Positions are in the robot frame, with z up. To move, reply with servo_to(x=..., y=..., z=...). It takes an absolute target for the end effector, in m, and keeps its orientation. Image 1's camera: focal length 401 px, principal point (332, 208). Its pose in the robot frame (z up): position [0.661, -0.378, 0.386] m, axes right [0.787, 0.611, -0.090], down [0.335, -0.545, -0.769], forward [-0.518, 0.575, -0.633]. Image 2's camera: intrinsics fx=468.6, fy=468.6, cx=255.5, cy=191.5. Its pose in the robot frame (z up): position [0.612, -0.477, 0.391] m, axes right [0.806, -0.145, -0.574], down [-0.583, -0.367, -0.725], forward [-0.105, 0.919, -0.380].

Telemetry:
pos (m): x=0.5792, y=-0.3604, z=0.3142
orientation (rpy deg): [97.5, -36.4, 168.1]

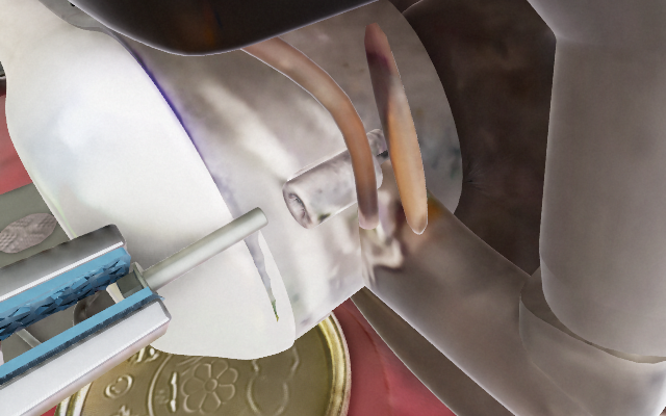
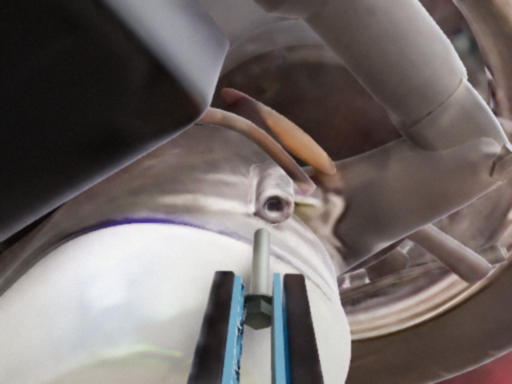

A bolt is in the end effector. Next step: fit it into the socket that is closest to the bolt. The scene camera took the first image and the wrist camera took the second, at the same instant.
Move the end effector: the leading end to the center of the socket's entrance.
servo_to(x=0.5879, y=-0.3552, z=0.3174)
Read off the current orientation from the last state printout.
[97.5, -36.4, 168.1]
